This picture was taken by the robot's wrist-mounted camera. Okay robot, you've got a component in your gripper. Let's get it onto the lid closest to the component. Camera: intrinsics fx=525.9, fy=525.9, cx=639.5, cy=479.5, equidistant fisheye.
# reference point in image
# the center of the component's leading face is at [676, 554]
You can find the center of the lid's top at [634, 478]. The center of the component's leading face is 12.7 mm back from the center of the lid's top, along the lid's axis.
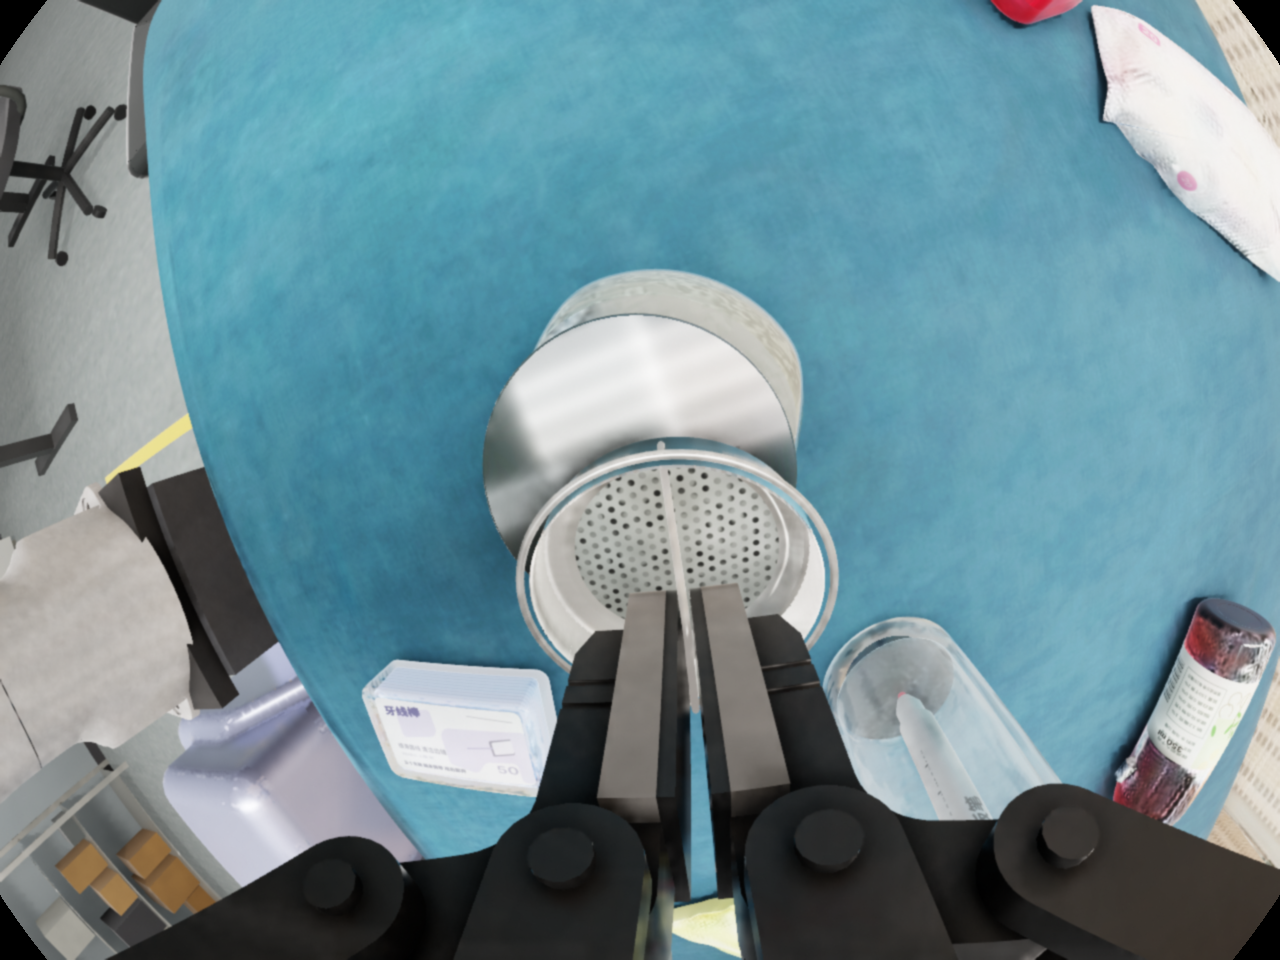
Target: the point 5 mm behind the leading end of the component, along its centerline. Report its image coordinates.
[677, 571]

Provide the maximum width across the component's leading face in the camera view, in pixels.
247

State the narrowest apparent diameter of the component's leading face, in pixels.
205

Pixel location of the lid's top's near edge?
[672, 316]

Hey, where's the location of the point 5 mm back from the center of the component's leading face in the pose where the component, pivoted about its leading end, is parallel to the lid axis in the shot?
[675, 565]

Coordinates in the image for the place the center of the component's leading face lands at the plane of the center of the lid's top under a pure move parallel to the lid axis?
[679, 531]

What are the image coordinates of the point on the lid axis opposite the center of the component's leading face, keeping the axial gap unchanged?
[626, 494]

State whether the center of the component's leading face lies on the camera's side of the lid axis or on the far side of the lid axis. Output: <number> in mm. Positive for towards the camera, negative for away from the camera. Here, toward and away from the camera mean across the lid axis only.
-8.4

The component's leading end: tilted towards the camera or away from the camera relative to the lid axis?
Towards

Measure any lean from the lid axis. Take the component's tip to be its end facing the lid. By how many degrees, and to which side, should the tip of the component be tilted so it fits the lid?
5° to the right

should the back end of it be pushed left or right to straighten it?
left

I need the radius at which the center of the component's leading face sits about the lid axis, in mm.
13.8
